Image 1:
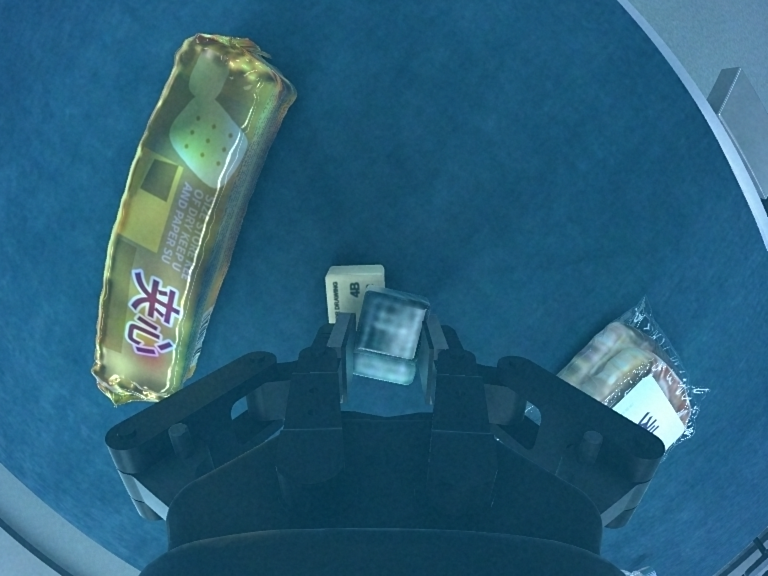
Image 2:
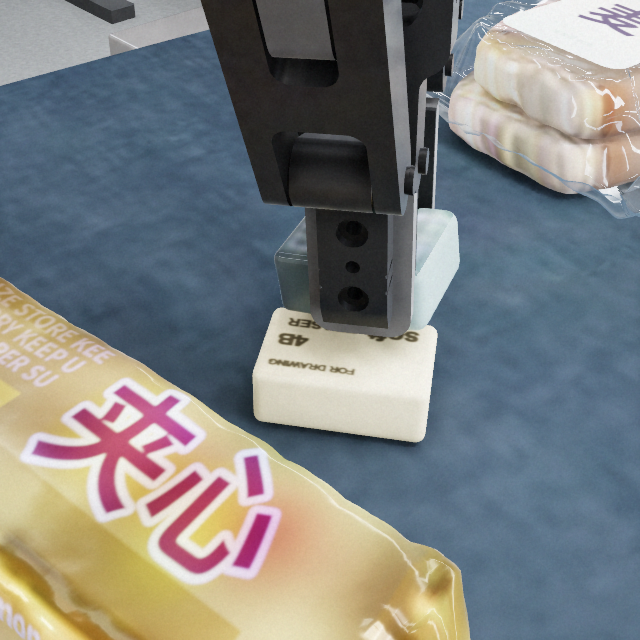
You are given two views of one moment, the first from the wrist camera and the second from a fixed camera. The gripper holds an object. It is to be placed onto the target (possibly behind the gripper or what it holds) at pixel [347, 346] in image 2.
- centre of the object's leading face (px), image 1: (388, 328)
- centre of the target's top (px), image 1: (356, 316)
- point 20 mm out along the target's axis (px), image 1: (353, 336)
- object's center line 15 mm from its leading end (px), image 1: (389, 339)
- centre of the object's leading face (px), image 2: (371, 290)
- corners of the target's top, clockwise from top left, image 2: (275, 303), (437, 323), (428, 395), (251, 371)
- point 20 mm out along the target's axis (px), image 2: (351, 276)
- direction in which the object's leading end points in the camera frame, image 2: [0.13, 0.79, 0.60]
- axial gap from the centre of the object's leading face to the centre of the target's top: 6.1 mm
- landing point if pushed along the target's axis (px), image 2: (370, 310)
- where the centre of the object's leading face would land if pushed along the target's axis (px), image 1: (388, 322)
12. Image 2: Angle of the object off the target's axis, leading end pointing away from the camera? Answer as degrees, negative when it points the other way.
-1
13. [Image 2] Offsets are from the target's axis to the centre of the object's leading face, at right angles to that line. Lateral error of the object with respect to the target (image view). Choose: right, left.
Right
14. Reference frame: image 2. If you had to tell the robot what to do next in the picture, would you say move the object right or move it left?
I'd say move it left.
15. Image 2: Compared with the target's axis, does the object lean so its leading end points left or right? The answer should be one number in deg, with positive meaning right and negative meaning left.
9
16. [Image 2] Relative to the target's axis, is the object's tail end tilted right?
no
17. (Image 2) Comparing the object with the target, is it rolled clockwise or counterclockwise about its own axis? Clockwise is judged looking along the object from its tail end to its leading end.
clockwise
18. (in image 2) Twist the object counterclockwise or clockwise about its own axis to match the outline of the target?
counterclockwise
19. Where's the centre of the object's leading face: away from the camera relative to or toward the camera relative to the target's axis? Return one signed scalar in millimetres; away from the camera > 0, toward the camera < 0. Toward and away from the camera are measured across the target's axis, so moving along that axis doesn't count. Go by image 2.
14.1
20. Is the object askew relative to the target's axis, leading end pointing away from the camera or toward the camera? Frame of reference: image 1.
away
